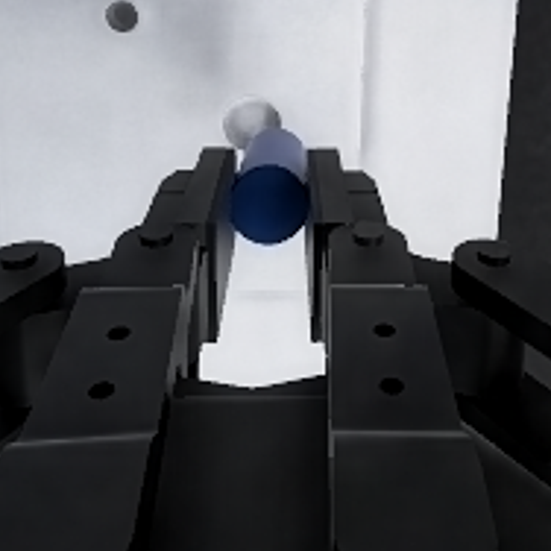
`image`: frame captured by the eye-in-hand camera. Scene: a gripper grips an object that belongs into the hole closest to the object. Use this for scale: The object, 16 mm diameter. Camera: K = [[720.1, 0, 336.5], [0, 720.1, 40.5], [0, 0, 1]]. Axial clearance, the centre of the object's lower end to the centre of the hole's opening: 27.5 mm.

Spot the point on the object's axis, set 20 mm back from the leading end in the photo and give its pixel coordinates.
[273, 174]
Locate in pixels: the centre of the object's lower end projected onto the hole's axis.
[246, 158]
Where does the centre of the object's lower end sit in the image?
[275, 157]
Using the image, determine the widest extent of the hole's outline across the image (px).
58
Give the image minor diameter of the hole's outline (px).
54
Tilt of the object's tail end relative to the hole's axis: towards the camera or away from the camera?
Towards
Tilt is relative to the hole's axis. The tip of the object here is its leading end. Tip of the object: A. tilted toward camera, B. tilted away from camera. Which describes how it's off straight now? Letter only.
B
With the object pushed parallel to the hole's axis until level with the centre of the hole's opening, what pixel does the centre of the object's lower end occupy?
[277, 124]
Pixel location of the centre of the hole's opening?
[251, 125]
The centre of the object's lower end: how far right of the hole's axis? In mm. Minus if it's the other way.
7.6
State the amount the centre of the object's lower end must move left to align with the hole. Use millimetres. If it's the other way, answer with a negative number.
7.6
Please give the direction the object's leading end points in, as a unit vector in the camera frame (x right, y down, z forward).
[-0.06, -0.03, 1.00]
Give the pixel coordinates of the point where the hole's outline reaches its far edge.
[249, 152]
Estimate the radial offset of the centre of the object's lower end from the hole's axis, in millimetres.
7.7
